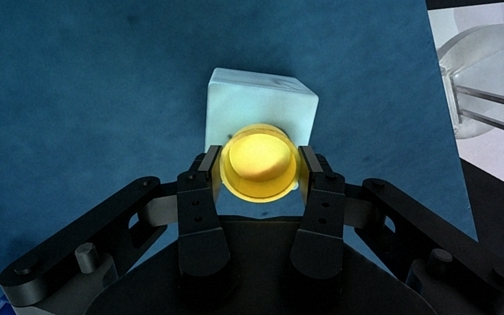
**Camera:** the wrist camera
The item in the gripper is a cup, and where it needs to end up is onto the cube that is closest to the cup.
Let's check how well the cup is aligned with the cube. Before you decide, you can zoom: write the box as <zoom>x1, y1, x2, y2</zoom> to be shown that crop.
<zoom>110, 30, 340, 260</zoom>
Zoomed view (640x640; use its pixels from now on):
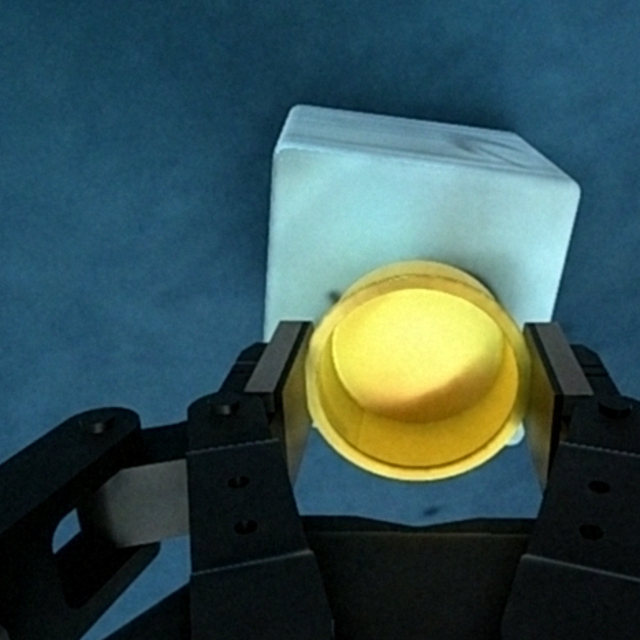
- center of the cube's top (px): (412, 313)
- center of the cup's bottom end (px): (417, 346)
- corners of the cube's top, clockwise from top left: (276, 145), (586, 183), (521, 447), (258, 427)
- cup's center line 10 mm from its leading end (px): (417, 366)
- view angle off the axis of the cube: 23.1°
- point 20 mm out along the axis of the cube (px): (420, 348)
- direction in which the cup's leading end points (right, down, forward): [0.03, -0.43, 0.90]
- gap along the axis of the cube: 12 mm
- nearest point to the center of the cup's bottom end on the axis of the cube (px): (416, 333)
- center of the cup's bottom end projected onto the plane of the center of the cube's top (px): (412, 325)
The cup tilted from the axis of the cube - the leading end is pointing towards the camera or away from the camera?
away
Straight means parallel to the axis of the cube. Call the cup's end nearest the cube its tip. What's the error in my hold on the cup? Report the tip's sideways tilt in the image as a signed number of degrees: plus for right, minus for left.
5.3°
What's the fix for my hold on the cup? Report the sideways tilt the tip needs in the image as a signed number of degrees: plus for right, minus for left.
-5.3°
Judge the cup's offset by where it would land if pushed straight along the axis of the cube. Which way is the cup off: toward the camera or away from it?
Away from the camera, 3 mm.
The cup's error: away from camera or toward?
Away from the camera.
